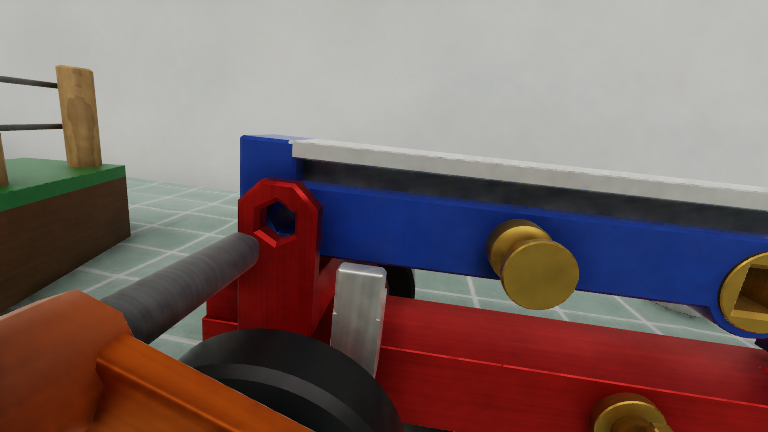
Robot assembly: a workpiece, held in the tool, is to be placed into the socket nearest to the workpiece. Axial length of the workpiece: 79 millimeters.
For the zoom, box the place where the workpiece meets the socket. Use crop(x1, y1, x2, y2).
crop(120, 130, 340, 350)
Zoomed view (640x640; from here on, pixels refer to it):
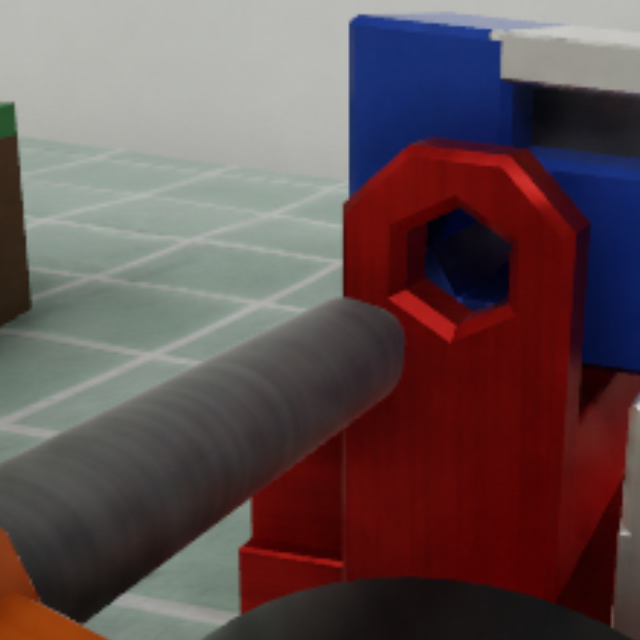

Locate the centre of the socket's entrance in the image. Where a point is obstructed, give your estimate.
[452, 270]

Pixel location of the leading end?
[376, 335]

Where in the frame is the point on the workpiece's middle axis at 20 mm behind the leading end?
[199, 445]

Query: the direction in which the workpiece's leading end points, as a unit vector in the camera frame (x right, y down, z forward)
[0.11, -0.22, 0.97]

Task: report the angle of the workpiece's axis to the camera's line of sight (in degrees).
32.4

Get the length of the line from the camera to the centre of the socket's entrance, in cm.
8.4 cm

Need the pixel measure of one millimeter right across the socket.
12.2

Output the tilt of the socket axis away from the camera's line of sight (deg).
27.4

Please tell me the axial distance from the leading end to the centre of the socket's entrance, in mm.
6.2

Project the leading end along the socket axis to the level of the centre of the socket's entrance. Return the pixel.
[413, 310]

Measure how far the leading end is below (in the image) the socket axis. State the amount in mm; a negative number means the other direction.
3.4

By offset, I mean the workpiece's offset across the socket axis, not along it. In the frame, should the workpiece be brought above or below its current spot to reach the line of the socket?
Above

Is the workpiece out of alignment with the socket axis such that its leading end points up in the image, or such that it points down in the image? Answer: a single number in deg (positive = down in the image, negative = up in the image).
1.1

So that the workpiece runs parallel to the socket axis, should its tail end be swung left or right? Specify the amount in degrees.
0.6 degrees right
